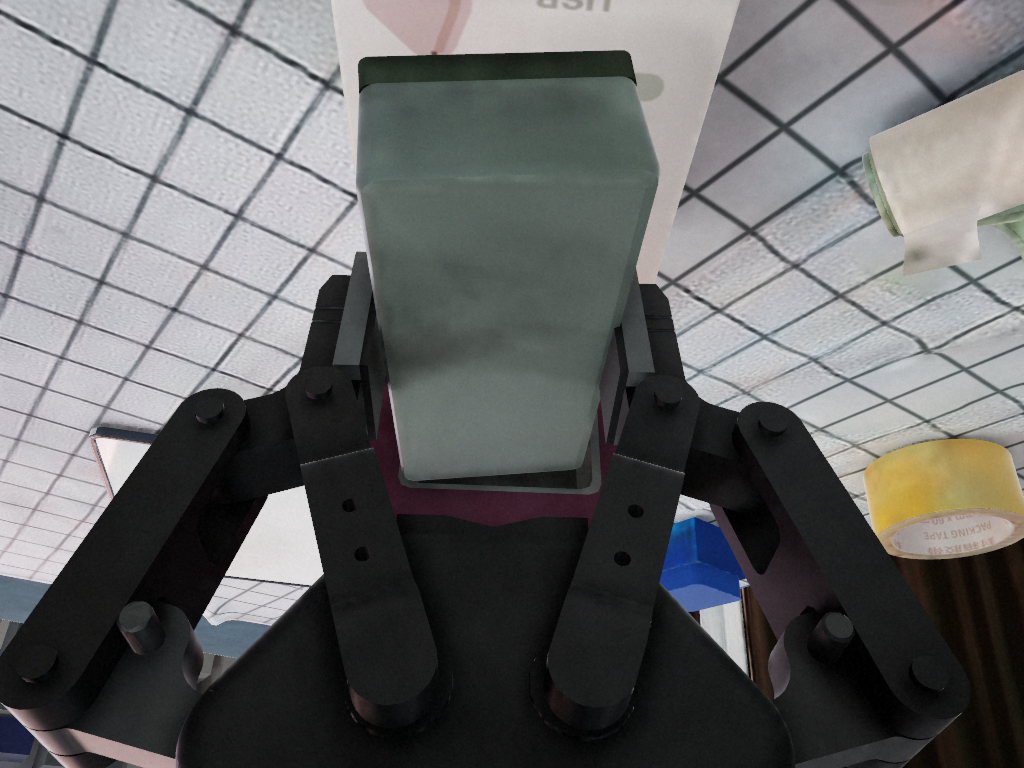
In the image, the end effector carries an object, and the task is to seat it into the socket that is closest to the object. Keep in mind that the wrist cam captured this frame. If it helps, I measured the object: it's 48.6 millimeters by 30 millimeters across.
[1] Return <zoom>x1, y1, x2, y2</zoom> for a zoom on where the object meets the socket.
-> <zoom>240, 30, 770, 560</zoom>
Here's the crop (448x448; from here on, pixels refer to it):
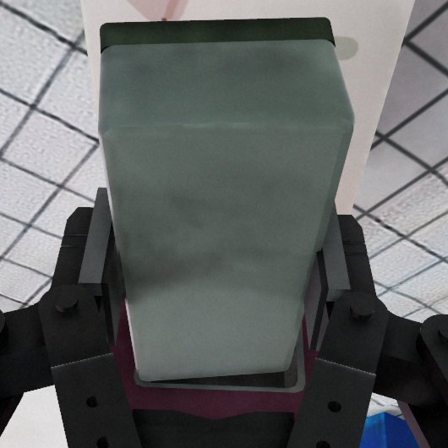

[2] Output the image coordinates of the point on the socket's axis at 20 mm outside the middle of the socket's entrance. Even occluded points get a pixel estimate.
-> x=223, y=311

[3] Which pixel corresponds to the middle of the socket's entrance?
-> x=221, y=341

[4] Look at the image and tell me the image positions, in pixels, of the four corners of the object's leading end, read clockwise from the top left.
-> x=137, y=302, x=276, y=294, x=288, y=373, x=140, y=383

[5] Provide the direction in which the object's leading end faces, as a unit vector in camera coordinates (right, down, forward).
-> [-0.04, 0.52, 0.86]

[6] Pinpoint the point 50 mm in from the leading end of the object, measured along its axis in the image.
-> x=214, y=248

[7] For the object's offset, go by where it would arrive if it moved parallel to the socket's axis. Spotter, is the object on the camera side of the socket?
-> No

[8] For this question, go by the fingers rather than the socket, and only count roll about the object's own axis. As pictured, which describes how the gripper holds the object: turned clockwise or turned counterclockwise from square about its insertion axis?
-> It's held turned counterclockwise from square.

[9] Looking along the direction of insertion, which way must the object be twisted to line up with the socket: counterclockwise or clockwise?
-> clockwise

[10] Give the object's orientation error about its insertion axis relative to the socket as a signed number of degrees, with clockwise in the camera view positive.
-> -7°

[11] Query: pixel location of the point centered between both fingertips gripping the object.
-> x=214, y=227

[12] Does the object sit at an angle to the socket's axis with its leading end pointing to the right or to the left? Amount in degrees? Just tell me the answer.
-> 0 deg

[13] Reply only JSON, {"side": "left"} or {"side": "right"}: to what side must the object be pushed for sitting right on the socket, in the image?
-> {"side": "right"}

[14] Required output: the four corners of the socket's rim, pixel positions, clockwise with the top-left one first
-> x=149, y=297, x=295, y=303, x=298, y=388, x=141, y=382

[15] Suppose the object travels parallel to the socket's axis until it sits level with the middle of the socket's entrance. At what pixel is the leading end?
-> x=211, y=337

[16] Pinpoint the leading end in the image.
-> x=211, y=337

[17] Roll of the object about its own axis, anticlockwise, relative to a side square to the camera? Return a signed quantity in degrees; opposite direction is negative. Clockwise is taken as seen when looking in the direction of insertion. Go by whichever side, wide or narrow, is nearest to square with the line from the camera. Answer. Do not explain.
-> +7
